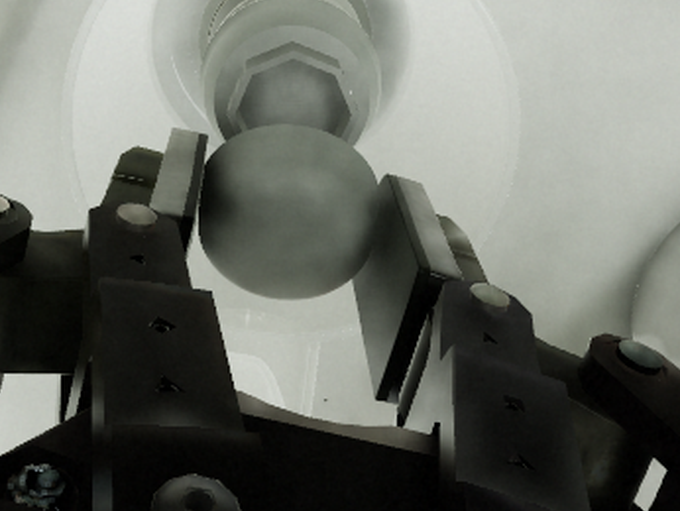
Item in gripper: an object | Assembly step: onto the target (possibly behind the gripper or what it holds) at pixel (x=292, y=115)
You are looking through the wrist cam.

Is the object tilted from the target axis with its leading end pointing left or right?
Right
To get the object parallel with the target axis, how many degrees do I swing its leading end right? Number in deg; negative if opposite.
-6
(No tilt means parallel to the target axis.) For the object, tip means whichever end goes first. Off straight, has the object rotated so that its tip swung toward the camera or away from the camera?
Toward the camera
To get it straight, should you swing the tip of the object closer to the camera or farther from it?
farther
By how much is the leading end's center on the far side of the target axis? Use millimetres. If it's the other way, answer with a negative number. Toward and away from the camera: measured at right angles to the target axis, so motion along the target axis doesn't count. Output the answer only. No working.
8.1
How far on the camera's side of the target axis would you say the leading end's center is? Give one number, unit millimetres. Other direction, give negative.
-8.1
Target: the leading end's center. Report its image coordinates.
x=287, y=198
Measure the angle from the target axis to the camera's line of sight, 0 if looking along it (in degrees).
17°
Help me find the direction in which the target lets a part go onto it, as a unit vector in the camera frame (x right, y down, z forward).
[0.03, -0.27, 0.96]
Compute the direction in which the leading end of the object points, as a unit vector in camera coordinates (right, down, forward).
[0.10, -0.57, 0.82]
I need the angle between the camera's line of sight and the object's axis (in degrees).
40°
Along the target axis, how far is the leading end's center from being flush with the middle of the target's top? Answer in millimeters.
21.7 mm
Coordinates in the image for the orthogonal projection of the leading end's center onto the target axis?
x=296, y=152
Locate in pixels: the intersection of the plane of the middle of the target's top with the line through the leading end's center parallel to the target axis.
x=285, y=156
